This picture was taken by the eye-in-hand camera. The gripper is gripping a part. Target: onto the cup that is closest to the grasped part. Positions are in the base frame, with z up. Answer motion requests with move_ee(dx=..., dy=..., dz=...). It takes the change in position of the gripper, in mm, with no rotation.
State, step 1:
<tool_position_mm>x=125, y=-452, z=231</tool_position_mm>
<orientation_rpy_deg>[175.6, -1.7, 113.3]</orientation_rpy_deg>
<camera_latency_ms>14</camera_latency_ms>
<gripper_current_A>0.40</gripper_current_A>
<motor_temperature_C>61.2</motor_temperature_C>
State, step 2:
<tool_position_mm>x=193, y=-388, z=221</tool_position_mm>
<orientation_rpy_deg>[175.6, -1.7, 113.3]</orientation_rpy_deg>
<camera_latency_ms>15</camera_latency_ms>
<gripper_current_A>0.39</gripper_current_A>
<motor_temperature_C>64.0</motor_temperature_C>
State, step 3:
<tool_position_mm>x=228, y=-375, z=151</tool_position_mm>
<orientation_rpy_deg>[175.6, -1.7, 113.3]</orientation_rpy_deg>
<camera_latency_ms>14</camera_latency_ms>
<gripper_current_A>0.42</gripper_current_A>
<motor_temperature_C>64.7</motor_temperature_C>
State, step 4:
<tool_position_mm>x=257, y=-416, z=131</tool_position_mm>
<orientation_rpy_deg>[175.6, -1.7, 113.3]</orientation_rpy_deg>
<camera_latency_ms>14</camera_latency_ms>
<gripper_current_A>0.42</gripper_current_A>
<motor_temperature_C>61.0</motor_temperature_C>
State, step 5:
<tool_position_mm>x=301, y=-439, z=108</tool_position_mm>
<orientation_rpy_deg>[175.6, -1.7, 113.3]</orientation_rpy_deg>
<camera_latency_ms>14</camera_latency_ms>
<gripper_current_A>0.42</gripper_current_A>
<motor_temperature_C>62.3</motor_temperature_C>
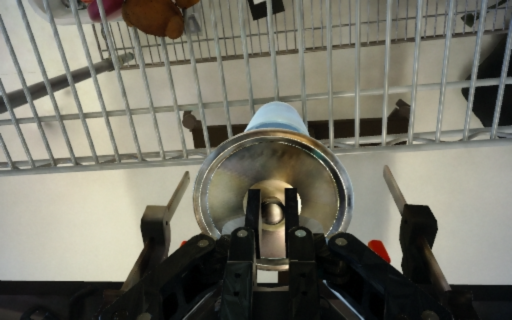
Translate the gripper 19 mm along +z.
move_ee(dx=0, dy=0, dz=19)
